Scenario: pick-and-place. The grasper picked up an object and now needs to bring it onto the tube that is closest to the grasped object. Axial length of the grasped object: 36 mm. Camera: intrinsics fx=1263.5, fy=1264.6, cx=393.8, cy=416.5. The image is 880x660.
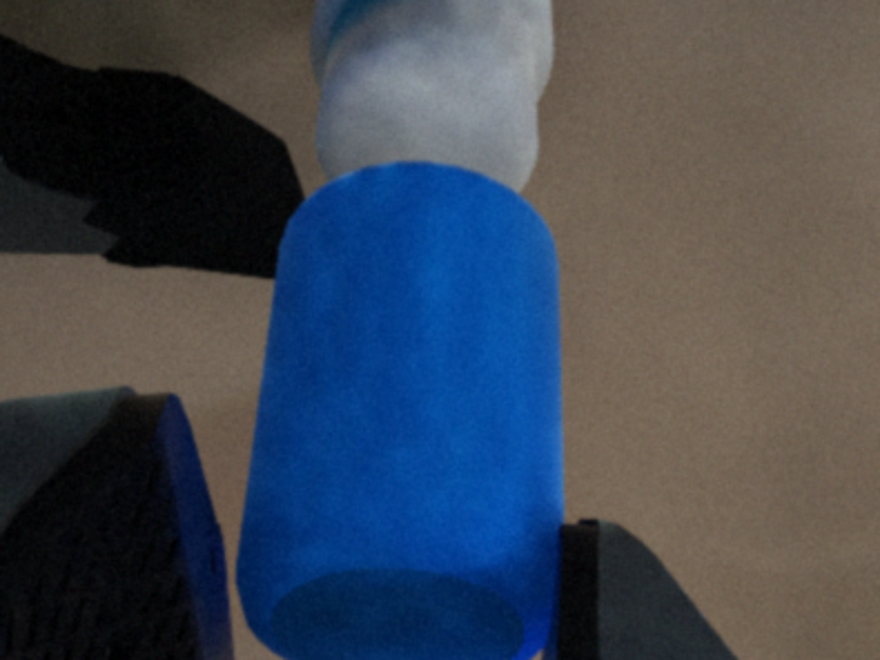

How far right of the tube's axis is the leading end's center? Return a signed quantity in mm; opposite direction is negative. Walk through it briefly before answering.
Leading end at (418, 266), tube at (425, 151)
Gap along the axis ≈ 16.8 mm
Pushed straight on, it lands at (424, 154)
Its miss has a component of 1.3 px left
Scale that way ≈ 10.26 px/mm
Offset = 1.3 / 10.26 = 0.1 mm
Final answer: -0.1
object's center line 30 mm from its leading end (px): (401, 559)
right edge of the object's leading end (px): (557, 274)
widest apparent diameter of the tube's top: 225 px
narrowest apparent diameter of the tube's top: 187 px
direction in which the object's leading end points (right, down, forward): [0.05, -0.80, 0.60]
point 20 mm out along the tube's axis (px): (418, 287)
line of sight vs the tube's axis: 35°
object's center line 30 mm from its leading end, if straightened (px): (403, 536)
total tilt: 6°
